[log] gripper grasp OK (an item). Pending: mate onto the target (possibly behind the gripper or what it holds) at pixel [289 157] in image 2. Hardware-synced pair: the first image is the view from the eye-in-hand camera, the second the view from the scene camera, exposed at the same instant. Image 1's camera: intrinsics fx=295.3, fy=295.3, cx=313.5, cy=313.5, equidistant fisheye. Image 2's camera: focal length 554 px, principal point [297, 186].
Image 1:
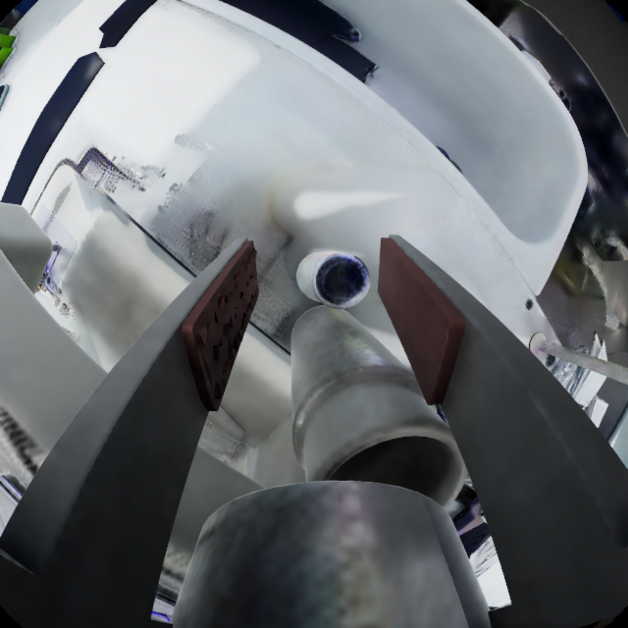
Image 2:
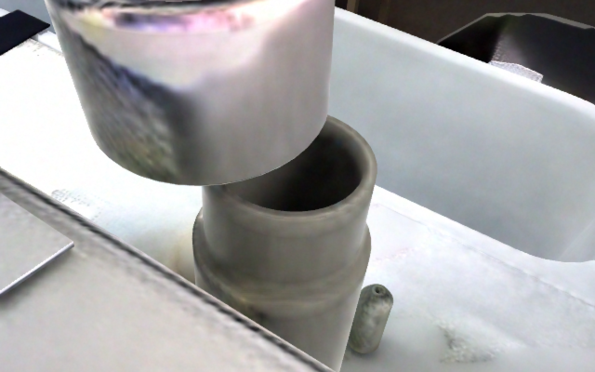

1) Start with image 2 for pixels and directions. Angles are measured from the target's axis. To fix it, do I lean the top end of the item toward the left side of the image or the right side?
Right side
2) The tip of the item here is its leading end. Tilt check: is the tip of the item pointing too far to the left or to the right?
right
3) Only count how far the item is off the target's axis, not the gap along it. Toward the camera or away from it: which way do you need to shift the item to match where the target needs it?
Away
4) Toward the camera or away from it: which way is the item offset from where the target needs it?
Toward
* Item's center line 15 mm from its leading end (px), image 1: [330, 610]
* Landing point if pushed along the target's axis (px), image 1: [320, 504]
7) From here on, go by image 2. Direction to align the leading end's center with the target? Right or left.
Right
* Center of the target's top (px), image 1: [393, 494]
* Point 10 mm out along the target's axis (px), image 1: [403, 516]
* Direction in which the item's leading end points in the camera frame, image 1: [0.00, -0.22, 0.97]
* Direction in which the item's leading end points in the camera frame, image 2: [-0.01, 0.69, 0.72]
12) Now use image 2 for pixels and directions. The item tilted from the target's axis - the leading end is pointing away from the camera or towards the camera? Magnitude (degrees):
Away, 3 deg
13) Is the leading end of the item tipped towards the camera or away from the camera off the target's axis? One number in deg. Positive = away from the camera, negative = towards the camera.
3
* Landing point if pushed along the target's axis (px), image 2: [212, 162]
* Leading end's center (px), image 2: [210, 102]
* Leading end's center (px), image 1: [328, 560]
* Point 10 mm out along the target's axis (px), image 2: [291, 131]
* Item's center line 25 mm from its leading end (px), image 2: [199, 17]
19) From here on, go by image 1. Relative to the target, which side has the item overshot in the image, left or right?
Left
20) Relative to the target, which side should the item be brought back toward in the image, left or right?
Right
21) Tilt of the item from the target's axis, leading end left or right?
Right
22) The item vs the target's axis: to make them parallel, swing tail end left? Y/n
No
